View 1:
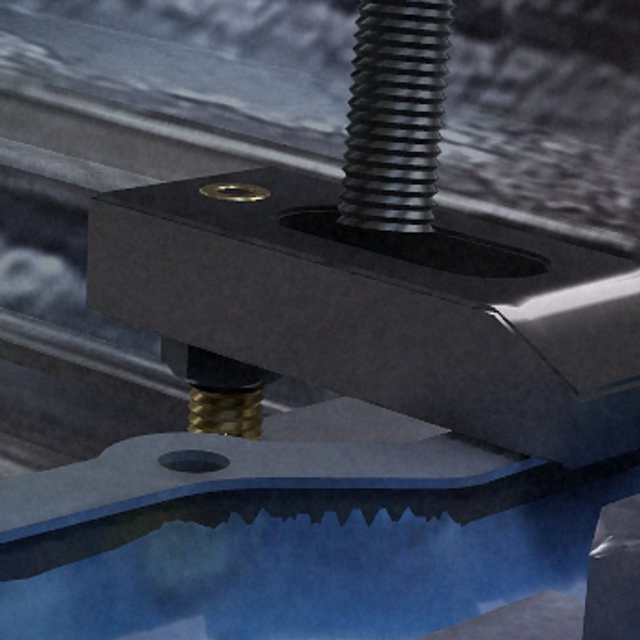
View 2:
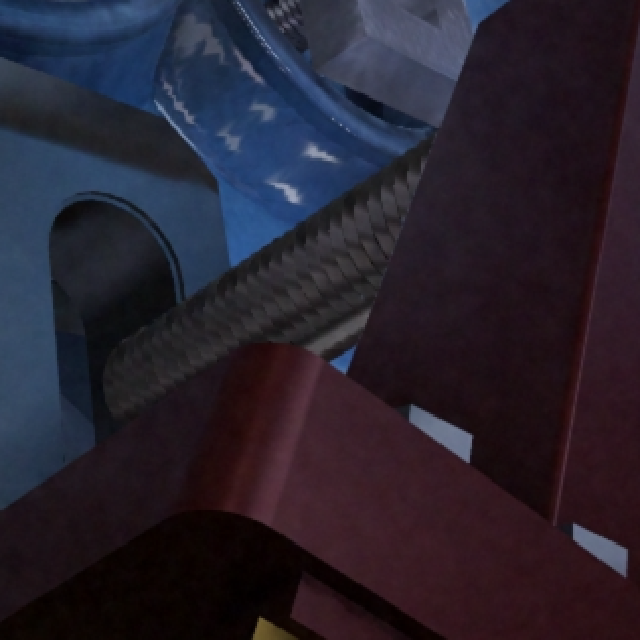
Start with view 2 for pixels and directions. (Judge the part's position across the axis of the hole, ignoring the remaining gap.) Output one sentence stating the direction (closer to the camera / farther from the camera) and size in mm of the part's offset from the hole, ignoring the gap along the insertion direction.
The part is 1 mm farther from the camera.
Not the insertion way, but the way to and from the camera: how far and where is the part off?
1 mm too far from the camera
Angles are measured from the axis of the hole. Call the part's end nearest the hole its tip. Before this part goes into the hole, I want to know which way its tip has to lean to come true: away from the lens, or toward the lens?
Toward the lens
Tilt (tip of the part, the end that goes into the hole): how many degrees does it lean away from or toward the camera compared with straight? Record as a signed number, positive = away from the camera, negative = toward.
9°
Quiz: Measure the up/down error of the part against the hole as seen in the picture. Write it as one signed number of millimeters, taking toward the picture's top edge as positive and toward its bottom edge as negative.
-3 mm
